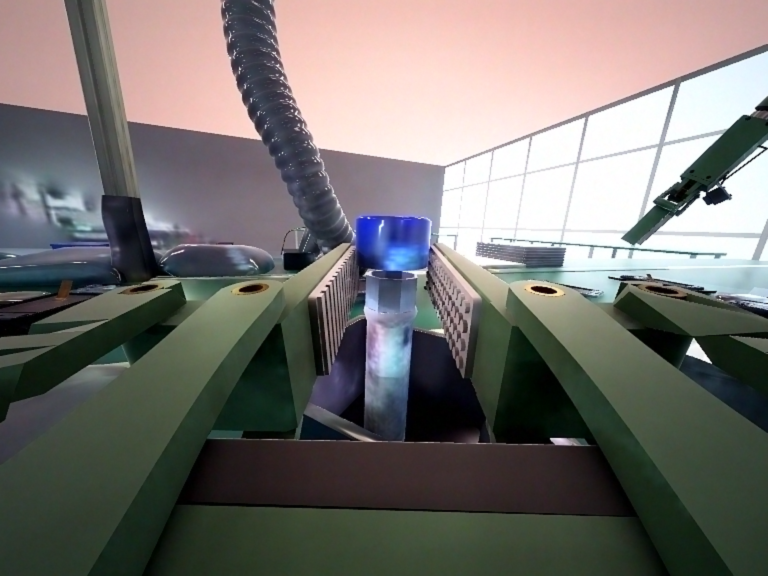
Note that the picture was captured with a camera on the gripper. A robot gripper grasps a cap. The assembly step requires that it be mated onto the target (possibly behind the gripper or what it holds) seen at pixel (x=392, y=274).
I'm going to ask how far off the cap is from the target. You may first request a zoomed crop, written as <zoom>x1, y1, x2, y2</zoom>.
<zoom>330, 180, 460, 310</zoom>
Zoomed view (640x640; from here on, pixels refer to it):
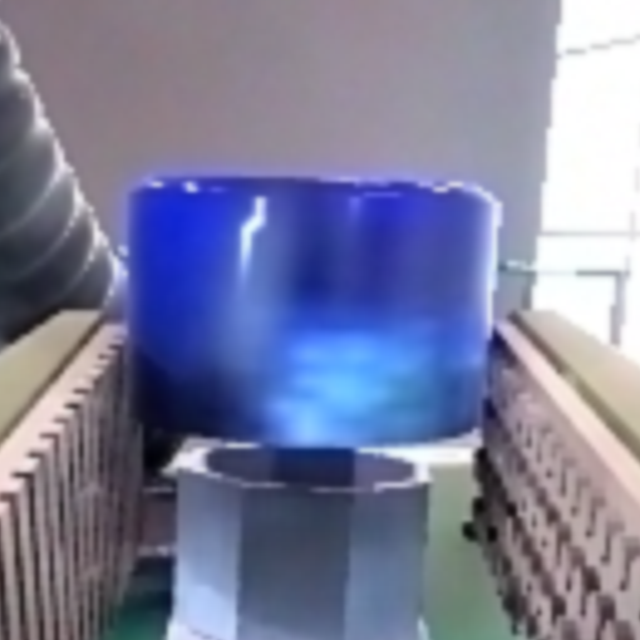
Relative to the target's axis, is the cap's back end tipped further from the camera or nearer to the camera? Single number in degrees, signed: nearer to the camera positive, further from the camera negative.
1
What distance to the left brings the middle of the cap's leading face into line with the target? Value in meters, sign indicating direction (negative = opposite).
-0.0006
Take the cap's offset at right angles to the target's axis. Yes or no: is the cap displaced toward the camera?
Yes
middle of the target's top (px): (307, 464)
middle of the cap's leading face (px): (304, 413)
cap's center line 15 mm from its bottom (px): (310, 255)
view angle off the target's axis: 80 degrees
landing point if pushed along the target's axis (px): (300, 492)
